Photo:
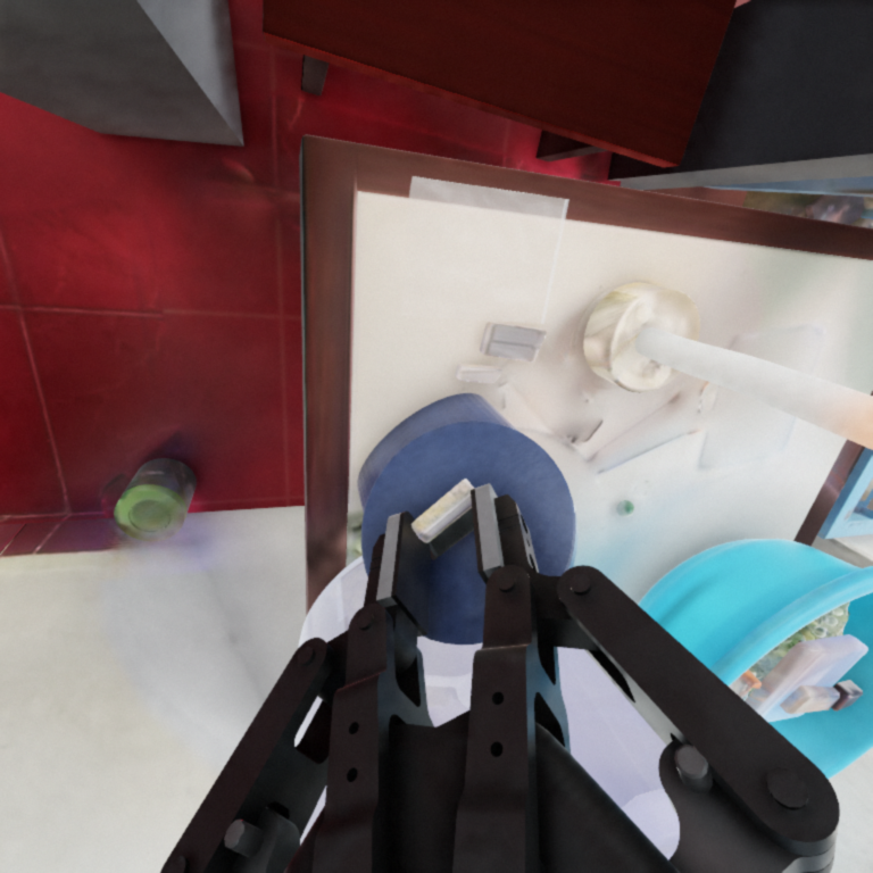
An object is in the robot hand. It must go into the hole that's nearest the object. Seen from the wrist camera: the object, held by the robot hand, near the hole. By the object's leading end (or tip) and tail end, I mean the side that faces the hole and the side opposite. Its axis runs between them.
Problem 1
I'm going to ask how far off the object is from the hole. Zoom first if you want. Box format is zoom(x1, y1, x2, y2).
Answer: zoom(390, 470, 520, 600)
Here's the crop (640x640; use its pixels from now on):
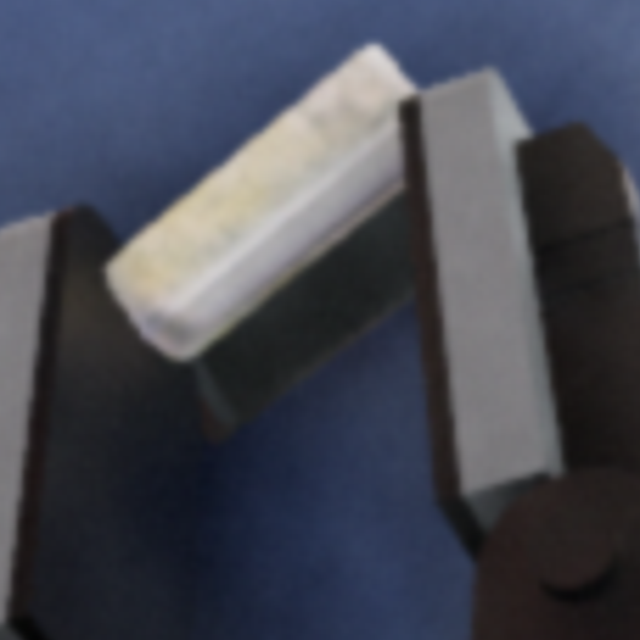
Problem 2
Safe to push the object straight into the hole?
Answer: No. Roll the object 3.1° clockwise, as seen from its tail end. Then push it straight in.
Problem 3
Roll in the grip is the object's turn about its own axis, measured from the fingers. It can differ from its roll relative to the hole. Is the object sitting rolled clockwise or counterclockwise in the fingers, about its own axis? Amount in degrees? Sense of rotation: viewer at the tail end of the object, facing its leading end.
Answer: counterclockwise, 23.5°
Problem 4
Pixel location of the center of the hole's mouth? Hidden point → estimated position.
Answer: [344, 259]
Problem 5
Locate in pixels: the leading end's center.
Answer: [301, 227]
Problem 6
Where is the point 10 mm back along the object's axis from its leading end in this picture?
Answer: [256, 196]
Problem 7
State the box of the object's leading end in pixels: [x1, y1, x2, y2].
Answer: [154, 93, 450, 363]
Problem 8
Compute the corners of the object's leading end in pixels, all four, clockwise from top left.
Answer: [154, 301], [402, 93], [450, 152], [198, 363]
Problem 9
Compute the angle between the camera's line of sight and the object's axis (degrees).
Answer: 22.7°
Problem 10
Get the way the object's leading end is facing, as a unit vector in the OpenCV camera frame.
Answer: [0.34, 0.38, 0.86]
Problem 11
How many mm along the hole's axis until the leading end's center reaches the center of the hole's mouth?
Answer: 11 mm
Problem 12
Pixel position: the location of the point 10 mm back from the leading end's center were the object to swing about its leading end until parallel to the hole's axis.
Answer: [257, 197]
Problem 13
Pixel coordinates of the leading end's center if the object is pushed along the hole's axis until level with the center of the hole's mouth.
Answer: [344, 258]
